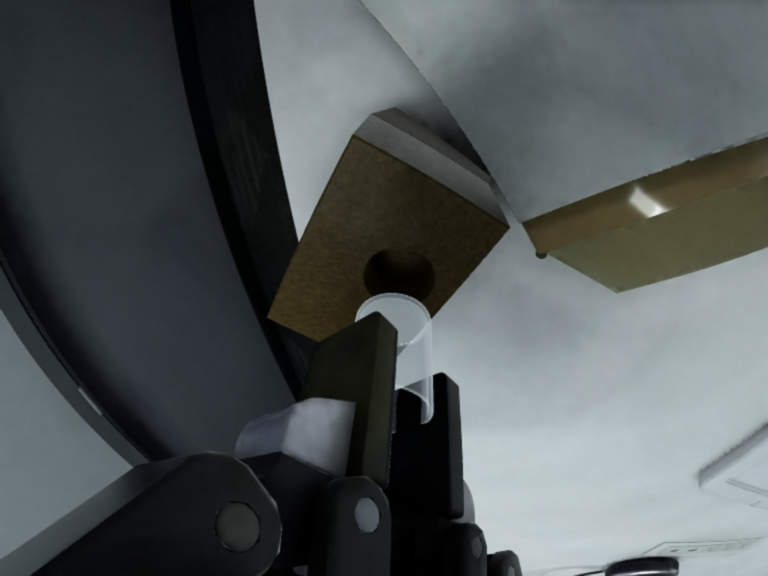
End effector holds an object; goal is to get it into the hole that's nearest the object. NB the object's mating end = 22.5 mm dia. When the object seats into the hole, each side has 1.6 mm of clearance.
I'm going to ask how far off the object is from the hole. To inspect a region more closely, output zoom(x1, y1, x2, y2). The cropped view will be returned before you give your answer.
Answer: zoom(310, 170, 510, 370)
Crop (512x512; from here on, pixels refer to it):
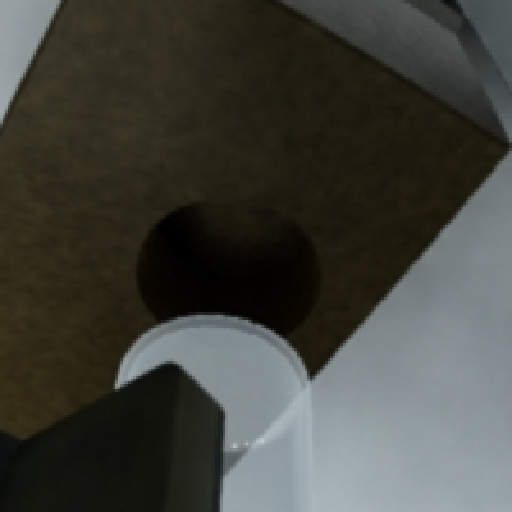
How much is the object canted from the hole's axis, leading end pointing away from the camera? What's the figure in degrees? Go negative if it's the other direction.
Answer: -1
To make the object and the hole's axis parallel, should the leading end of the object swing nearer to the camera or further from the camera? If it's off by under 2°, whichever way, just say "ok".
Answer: ok
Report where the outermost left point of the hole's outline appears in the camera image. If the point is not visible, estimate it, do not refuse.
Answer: [135, 270]
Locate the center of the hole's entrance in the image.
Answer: [228, 278]
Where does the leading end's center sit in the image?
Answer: [214, 385]
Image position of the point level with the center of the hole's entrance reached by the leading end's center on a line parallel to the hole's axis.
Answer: [226, 265]
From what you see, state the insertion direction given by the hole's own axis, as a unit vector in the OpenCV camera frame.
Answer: [0.09, -0.60, 0.79]
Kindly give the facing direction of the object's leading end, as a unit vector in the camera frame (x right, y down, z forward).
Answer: [0.09, -0.61, 0.78]
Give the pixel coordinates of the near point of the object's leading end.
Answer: [221, 311]
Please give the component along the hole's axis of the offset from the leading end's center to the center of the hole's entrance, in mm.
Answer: 24.2
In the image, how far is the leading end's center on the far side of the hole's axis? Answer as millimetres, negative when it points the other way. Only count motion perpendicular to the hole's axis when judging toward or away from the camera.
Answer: -2.1
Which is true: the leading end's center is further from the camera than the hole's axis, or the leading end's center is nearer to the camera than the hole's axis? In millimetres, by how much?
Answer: 2.1 mm nearer
